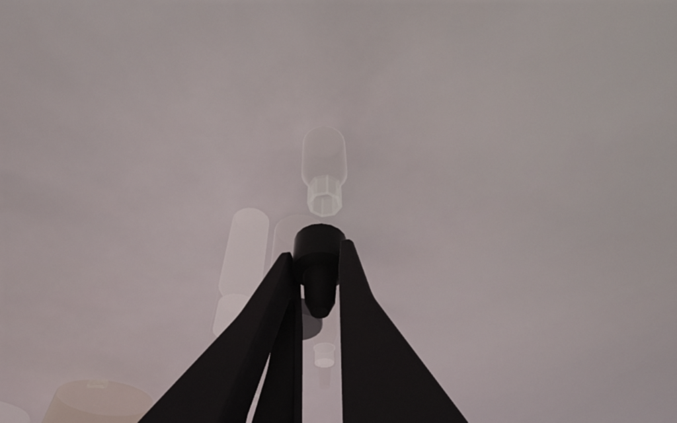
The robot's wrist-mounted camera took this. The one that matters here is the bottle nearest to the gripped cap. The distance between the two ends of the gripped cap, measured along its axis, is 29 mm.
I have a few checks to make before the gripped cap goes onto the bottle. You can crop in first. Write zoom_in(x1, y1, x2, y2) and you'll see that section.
zoom_in(220, 140, 440, 360)
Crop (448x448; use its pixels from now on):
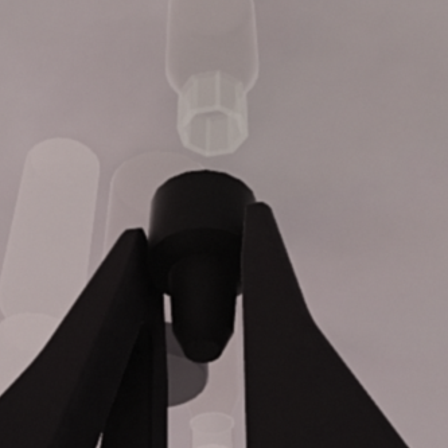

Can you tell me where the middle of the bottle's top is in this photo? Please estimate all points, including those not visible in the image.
(212,131)

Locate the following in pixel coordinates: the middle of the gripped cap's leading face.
(204,208)

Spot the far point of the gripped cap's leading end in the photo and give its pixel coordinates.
(204,245)

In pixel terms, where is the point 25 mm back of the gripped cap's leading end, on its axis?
(201,328)

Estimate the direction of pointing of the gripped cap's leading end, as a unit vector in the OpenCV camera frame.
[-0.01, -0.66, 0.76]

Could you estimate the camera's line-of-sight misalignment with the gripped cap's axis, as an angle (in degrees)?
45°

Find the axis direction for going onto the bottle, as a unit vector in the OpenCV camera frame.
[-0.03, -0.69, 0.72]

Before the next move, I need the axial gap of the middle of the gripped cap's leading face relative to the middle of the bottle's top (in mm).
24.4 mm

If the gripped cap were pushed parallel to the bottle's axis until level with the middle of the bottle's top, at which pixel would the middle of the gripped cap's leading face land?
(203,113)

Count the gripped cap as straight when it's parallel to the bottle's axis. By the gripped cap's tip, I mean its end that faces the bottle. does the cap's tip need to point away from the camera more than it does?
no

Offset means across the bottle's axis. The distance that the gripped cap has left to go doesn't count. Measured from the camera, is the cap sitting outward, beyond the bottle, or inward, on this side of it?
Inward

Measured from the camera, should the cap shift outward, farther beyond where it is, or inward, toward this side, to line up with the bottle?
Outward

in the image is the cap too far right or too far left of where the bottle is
too far left

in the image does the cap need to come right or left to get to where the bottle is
right

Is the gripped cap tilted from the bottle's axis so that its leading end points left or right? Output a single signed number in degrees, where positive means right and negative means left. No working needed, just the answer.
1
